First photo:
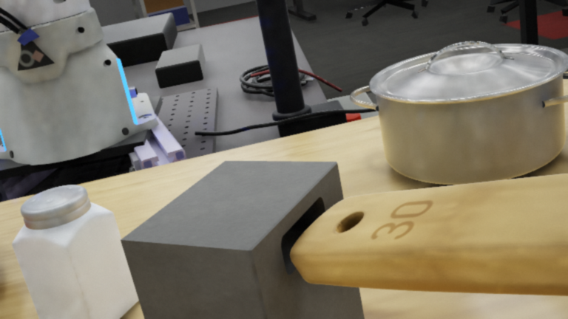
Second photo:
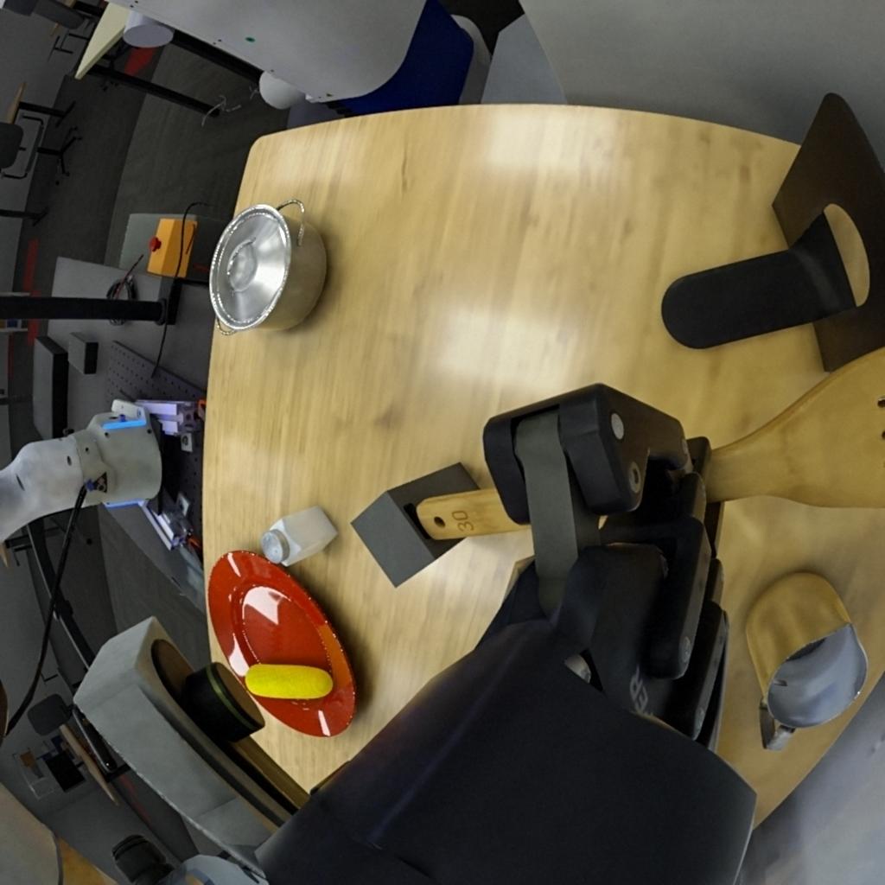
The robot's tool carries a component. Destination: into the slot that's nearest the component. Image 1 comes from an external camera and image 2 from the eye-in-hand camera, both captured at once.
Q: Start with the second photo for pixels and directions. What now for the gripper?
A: Swing the component's tail end 20° up in the image and 19° farther from the camera, pivoting on its leading end. Roll it 11° clockwise, as seen from its tail end. Shift the component 2 mm up in the image. Then guide it straight in.
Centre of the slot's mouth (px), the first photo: x=305, y=234
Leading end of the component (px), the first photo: x=316, y=239
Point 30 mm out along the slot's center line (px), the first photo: x=418, y=241
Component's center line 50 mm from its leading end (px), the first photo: x=471, y=239
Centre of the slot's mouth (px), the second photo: x=418, y=521
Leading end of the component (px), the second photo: x=424, y=520
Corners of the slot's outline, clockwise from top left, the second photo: x=401, y=506, x=411, y=501, x=435, y=535, x=426, y=540
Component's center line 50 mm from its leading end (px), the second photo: x=488, y=511
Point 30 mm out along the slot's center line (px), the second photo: x=452, y=493
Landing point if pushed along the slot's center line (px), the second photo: x=420, y=523
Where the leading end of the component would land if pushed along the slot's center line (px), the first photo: x=302, y=238
